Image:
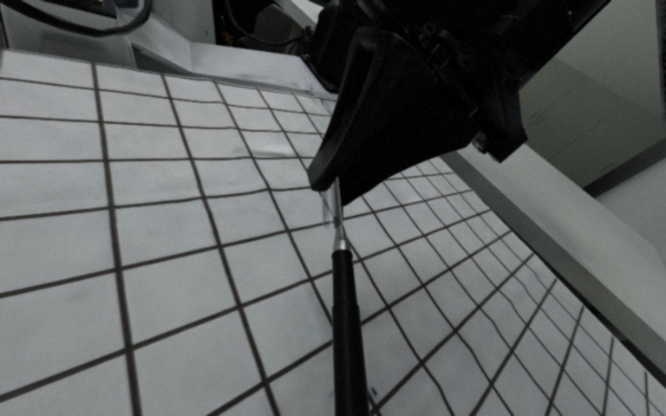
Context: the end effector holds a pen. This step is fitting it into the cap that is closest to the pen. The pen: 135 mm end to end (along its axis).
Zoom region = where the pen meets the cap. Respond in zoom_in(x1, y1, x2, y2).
zoom_in(270, 160, 400, 290)
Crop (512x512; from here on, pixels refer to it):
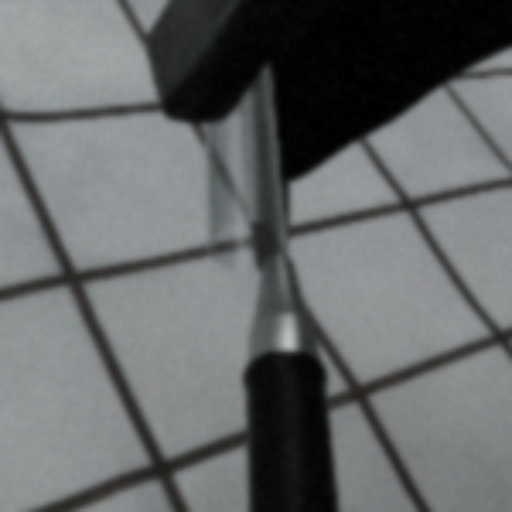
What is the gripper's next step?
Tilt the pen's tail end 5 degrees away from the camera, pivoting on its leading end. Move the pen 3.5 mm left and 5.2 mm away from the camera. Then guide it straight in.
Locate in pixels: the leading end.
(277, 263)
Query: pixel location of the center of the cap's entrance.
(246, 247)
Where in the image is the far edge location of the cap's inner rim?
(248, 269)
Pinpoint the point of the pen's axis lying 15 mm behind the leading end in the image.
(284, 372)
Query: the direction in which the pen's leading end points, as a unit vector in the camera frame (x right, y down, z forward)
[-0.03, -0.69, 0.73]
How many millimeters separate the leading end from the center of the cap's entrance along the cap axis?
6.8 mm
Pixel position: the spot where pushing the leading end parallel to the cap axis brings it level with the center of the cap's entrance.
(273, 217)
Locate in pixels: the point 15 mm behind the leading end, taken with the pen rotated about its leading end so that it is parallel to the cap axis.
(287, 378)
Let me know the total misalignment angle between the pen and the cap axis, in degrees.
5
